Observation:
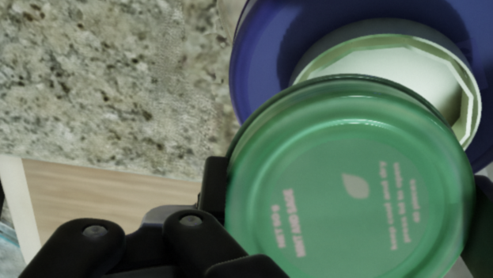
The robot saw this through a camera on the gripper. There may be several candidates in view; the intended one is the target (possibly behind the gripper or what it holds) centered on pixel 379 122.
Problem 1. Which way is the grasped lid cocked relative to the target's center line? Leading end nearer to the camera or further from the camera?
further
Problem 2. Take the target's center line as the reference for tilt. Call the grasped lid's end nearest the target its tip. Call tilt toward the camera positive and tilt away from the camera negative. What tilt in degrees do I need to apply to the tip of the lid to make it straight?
+17.9°
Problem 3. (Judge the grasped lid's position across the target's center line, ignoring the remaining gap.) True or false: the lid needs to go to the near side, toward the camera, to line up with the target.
False
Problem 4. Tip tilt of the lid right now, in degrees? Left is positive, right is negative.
+9.2°
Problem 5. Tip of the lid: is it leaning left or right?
Left.
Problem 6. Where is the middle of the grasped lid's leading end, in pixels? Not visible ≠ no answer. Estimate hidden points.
(340,192)
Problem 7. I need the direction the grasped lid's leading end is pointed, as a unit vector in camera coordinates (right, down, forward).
[0.02, -0.33, 0.95]
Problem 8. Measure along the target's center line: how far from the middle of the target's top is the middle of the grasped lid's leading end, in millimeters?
39.9 mm
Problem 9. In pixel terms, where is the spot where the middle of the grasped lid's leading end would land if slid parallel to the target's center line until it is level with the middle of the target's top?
(339,114)
